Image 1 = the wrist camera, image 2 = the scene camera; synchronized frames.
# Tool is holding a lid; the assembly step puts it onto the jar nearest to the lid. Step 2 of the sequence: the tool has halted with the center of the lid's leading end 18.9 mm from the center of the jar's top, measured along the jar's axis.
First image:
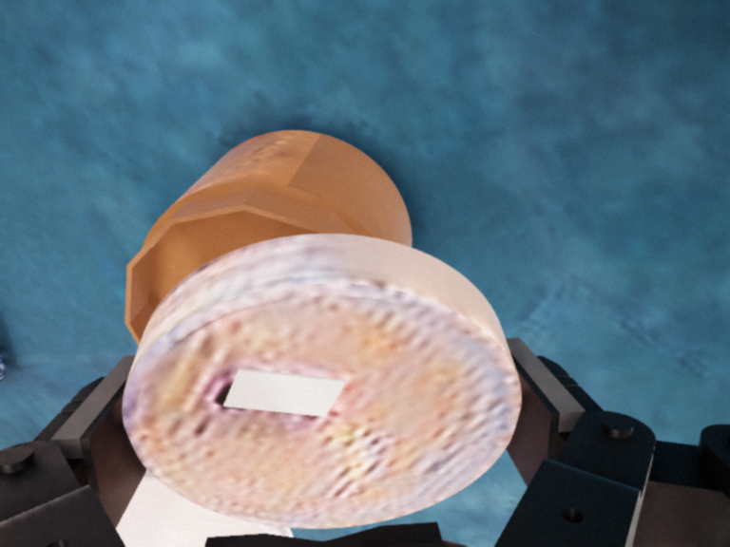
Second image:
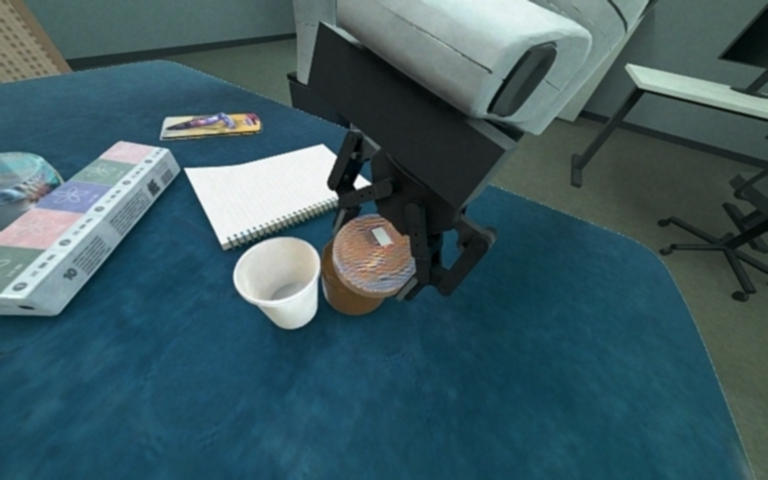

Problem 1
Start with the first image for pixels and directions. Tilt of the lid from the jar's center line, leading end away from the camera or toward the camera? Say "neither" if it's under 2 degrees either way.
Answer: toward

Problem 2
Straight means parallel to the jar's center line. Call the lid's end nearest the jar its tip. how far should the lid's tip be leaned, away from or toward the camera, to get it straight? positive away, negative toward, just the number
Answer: +3°

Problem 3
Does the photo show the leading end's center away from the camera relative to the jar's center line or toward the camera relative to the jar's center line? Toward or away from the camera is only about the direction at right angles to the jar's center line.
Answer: toward

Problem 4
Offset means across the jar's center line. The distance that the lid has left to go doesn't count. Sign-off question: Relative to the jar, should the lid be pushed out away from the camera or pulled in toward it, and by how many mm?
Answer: Out away from the camera, 10.2 mm

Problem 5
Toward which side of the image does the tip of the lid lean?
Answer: Left

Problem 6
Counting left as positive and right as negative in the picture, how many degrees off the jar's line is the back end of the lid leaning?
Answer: -12°

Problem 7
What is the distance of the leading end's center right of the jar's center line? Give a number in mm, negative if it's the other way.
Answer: 20.3

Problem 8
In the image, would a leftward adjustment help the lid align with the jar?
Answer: Yes
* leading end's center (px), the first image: (327, 380)
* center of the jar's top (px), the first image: (258, 334)
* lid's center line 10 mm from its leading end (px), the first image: (327, 415)
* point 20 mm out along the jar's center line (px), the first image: (234, 385)
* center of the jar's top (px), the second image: (357, 256)
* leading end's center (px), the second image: (375, 256)
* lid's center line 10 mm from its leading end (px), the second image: (376, 252)
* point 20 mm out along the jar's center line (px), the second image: (357, 244)
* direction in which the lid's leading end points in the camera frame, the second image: [-0.16, 0.49, 0.86]
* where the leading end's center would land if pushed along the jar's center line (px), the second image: (373, 267)
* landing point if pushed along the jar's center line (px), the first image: (339, 331)

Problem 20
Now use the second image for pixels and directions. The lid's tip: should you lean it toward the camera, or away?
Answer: toward

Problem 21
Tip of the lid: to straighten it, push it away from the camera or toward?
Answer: Toward
